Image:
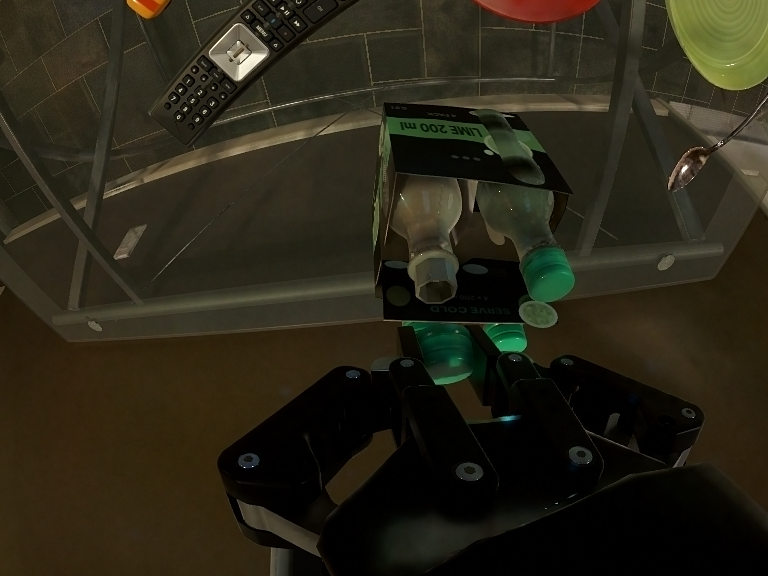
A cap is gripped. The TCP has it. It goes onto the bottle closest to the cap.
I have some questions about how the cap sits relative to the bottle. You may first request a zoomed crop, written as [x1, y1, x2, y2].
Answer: [360, 230, 540, 410]
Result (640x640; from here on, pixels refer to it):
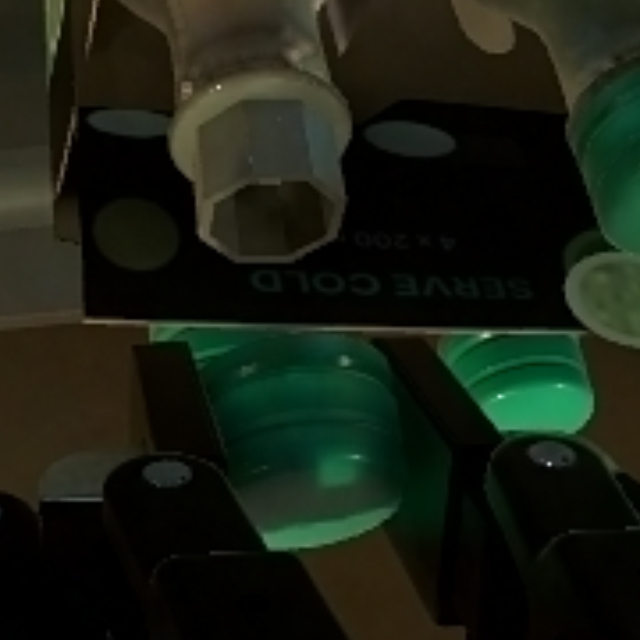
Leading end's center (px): (288, 386)
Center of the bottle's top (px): (272, 219)
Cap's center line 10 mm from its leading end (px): (297, 458)
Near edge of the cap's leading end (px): (280, 331)
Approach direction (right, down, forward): [-0.02, -0.78, 0.63]
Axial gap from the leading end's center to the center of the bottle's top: 27 mm
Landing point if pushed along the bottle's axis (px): (265, 215)
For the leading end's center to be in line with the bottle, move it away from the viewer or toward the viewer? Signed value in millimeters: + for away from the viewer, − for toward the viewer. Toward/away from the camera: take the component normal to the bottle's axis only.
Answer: +1
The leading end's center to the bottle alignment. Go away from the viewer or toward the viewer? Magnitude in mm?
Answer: 1 mm away
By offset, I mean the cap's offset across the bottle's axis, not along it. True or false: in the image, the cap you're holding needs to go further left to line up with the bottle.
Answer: False
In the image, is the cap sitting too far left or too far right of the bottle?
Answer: Left
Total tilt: 0.7°
